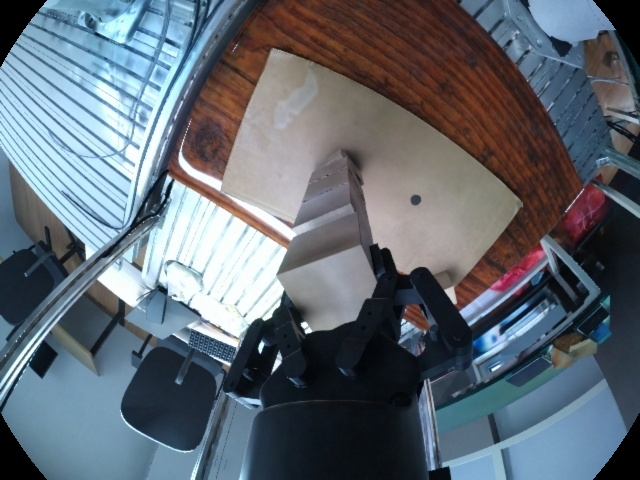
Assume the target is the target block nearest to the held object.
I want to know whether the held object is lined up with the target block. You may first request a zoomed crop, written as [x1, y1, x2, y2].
[230, 160, 420, 350]
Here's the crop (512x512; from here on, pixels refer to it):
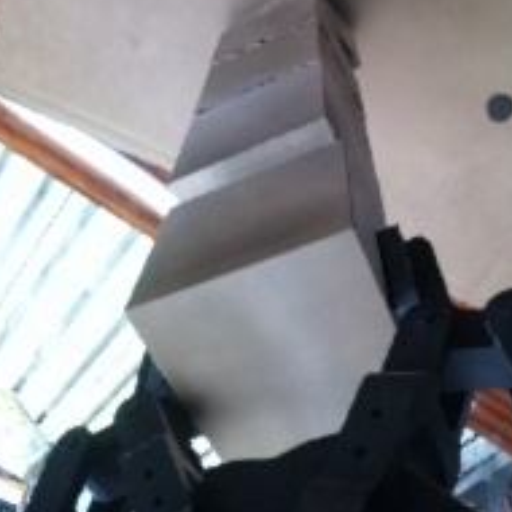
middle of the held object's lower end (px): (293, 254)
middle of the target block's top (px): (283, 224)
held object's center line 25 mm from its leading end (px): (290, 295)
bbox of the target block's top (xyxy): [164, 115, 394, 314]
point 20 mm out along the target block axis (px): (281, 257)
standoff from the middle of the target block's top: 1.80 cm
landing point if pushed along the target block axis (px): (293, 224)

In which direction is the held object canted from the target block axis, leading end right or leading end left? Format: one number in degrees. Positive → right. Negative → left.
+1

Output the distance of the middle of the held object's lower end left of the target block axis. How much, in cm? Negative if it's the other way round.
-0.37

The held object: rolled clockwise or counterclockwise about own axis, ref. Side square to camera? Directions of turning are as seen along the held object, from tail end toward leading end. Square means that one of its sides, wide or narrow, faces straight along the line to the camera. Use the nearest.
counterclockwise

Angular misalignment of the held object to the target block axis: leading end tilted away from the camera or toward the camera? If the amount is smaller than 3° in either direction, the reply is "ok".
away

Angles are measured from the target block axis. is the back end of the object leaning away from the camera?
no
